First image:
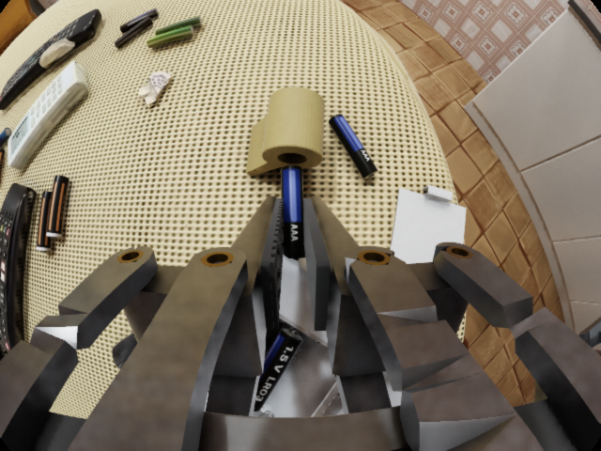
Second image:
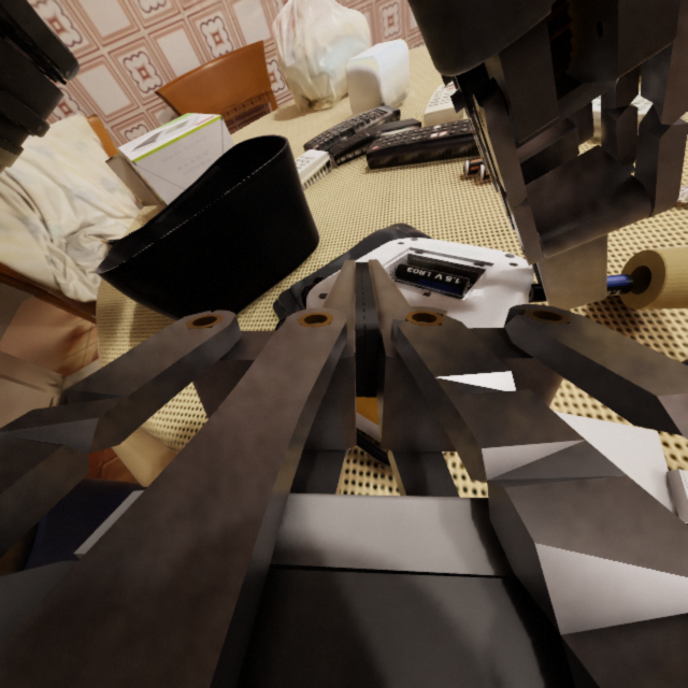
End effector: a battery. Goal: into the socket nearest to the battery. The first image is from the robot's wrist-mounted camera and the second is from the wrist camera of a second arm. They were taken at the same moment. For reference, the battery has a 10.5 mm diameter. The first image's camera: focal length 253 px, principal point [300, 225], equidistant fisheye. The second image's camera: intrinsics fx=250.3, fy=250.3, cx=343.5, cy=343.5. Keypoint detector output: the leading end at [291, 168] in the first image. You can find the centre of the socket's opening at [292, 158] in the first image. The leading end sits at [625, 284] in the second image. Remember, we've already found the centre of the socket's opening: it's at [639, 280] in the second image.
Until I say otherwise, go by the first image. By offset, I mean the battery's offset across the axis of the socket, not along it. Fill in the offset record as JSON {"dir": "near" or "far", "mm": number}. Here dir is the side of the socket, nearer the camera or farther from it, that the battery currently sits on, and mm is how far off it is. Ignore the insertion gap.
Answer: {"dir": "far", "mm": 2.4}

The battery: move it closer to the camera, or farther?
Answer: Closer

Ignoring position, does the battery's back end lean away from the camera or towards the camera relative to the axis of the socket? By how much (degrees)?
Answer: 1° towards

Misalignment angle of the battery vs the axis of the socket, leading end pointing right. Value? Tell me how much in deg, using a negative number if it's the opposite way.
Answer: -6

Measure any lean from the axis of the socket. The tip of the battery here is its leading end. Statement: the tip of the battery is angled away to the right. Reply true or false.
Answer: false
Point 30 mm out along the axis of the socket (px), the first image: [287, 220]
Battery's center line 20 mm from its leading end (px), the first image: [292, 208]
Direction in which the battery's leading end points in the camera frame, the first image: [-0.04, -0.99, 0.13]
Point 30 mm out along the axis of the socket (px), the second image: [566, 283]
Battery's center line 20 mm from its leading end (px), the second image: [579, 288]
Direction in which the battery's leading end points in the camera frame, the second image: [0.97, -0.06, -0.24]
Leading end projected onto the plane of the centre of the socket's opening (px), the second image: [636, 283]
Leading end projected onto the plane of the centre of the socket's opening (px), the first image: [292, 160]

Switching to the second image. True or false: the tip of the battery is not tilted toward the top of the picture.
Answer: False

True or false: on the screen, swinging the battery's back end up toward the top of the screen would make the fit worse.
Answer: False
